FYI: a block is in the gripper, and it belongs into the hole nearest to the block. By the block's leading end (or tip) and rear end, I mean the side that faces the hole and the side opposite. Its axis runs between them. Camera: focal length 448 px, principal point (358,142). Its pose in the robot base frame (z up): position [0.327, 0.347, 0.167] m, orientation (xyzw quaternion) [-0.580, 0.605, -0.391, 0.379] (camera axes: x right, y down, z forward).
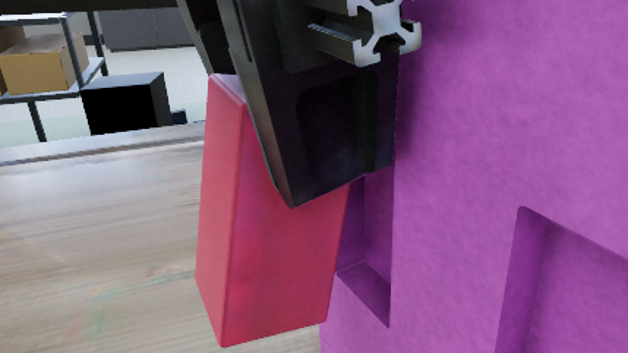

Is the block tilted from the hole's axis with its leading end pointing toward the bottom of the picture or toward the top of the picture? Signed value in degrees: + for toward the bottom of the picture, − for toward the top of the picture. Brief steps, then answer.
Leading end at (320,198)
20 mm back along its center line: (249,205)
If it were straight, that would be at (252,222)
The difference has a component of 17.0 px toward the top of the picture
At about 3.95 px/mm, that's 17.0 / 3.95 = 4.3 mm
Its rear end leans asin(4.3 / 20) = 12° that way, so its leading end points toward the bottom of the picture
Answer: 12
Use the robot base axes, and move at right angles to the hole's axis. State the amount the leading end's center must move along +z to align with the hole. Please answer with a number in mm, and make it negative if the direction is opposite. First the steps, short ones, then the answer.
Move toward the bottom of the picture ≈ 9.4 mm, along [-0.51, -0.32, -0.80]
Move to the far side ≈ 2.8 mm, along [0.67, 0.43, -0.60]
z: 9.4 × -0.8 + 2.8 × -0.6 = -9.2 mm
Answer: -9.2
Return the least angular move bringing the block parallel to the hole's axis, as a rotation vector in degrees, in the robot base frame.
[-10, -6, 5]
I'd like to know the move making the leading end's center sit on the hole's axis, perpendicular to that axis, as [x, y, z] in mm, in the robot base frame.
[-2.8, -1.8, -9.2]
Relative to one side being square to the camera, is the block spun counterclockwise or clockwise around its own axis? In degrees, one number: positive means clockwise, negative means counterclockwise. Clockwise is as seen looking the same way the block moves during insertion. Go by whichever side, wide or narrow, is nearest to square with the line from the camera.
28
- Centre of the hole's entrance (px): (360,219)
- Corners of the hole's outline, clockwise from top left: (330,106), (395,139), (389,330), (335,274)
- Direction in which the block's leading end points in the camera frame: [0.85, -0.02, 0.53]
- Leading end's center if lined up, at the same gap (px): (327,232)
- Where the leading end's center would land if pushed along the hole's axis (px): (353,187)
